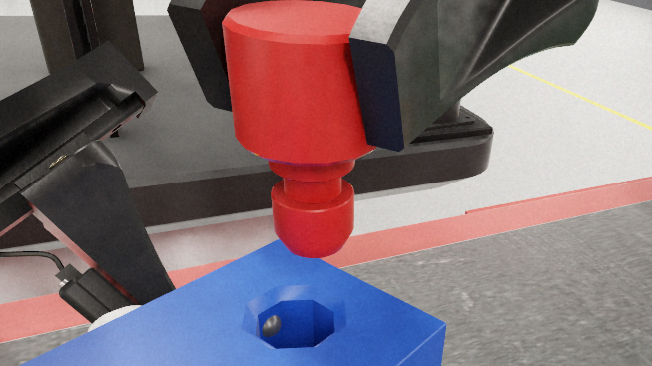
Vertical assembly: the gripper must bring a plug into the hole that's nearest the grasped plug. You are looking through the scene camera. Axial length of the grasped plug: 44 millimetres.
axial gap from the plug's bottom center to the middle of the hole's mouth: 17.7 mm
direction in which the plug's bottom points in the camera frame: [-0.07, 0.82, 0.57]

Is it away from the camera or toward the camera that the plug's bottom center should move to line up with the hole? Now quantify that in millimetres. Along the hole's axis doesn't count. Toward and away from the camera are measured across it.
toward, 1.3 mm

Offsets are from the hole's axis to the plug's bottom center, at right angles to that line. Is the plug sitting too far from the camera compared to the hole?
Yes
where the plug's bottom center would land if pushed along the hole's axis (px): (316,310)
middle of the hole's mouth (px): (295,314)
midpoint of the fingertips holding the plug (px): (288,79)

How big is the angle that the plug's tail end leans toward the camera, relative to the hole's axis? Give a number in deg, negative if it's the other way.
2.1

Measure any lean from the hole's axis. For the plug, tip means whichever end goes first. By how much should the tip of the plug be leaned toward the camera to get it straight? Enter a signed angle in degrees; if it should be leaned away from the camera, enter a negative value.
2.1°
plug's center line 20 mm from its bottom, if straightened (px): (313,151)
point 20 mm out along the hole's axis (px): (291,236)

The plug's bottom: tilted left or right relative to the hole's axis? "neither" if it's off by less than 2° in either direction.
neither

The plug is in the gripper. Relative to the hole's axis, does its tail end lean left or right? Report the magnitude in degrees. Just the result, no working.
left, 0.9°
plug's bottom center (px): (315,242)
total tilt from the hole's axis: 2.3°
